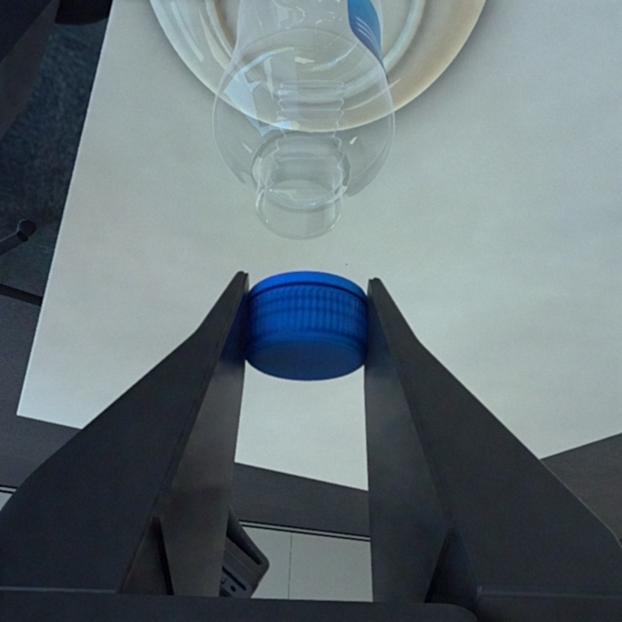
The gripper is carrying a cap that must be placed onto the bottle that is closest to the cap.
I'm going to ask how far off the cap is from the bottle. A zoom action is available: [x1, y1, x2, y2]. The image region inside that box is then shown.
[210, 110, 560, 460]
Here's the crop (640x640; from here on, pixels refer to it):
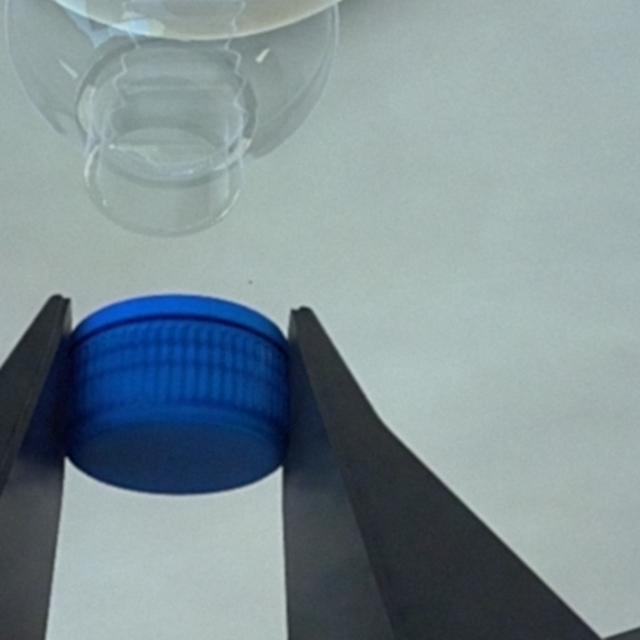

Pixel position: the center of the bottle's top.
(162,182)

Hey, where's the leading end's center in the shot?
(178,353)

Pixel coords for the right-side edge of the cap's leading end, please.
(288,356)

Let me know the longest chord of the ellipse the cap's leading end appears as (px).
223

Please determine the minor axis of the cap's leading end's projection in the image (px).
108

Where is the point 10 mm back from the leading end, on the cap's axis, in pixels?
(177,416)

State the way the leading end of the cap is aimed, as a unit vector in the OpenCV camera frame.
[0.01, -0.88, 0.47]

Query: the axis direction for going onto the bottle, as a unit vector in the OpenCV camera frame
[0.03, -0.81, 0.59]

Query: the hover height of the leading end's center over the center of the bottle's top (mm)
35

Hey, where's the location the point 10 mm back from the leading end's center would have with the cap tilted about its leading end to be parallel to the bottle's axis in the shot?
(175,411)

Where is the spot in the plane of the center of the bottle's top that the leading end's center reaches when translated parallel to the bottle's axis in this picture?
(185,187)

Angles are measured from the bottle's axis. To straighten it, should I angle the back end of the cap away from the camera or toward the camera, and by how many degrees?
Toward the camera, 8 degrees

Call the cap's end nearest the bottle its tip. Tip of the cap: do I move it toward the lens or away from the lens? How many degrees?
Away from the lens, 8°

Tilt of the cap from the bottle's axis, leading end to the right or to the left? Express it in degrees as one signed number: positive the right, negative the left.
-2

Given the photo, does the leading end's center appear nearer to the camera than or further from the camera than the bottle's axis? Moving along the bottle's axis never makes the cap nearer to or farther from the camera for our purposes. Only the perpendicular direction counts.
Further

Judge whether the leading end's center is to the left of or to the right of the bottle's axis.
Right

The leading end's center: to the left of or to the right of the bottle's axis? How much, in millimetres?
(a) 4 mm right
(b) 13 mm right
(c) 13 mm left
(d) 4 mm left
a
